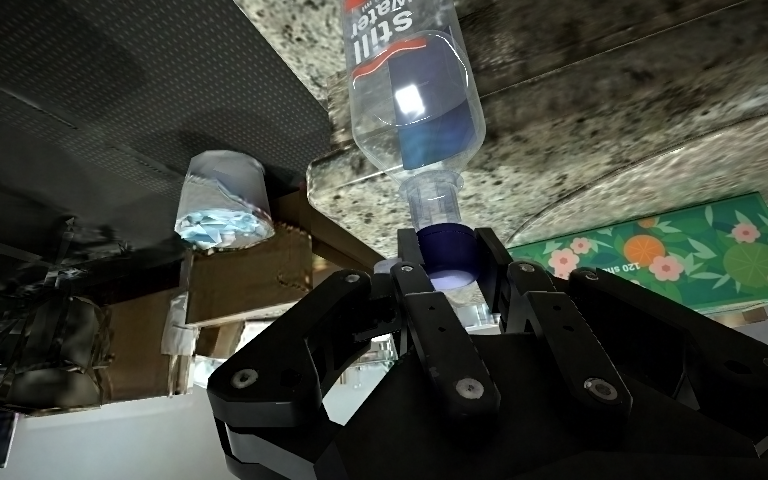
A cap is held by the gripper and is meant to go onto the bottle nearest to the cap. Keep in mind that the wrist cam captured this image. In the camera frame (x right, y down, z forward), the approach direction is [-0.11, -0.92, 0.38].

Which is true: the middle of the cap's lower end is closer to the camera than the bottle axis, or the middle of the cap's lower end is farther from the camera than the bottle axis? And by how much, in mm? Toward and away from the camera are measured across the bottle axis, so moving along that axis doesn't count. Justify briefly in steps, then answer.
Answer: Leading end at [443, 238], bottle at [437, 223]
Gap along the axis ≈ 9.4 mm
Pushed straight on, it lands at [440, 220]
Its miss has a component of 2.2 px closer to the camera
Scale that way ≈ 0.84 px/mm
Offset = 2.2 / 0.84 = 2.6 mm
So: closer, 2.6 mm

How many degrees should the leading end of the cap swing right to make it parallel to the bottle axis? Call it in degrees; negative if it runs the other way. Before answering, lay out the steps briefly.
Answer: Leading end at [443, 238]
20 mm back along its center line: [447, 279]
If it were straight, that would be at [451, 280]
The difference has a component of 3.4 px left
At about 2.31 px/mm, that's 3.4 / 2.31 = 1.5 mm
Its tail end leans asin(1.5 / 20) = 4° that way, so its leading end points right
So: -4

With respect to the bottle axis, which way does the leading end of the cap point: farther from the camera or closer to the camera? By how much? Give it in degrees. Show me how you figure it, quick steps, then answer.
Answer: Leading end at [443, 238]
20 mm back along its center line: [447, 279]
If it were straight, that would be at [451, 280]
The difference has a component of 1.5 px closer to the camera
At about 0.58 px/mm, that's 1.5 / 0.58 = 2.6 mm
Its tail end leans asin(2.6 / 20) = 7° that way, so its leading end points farther from the camera
So: farther, 7°
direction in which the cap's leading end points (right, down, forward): [-0.01, -0.88, 0.48]
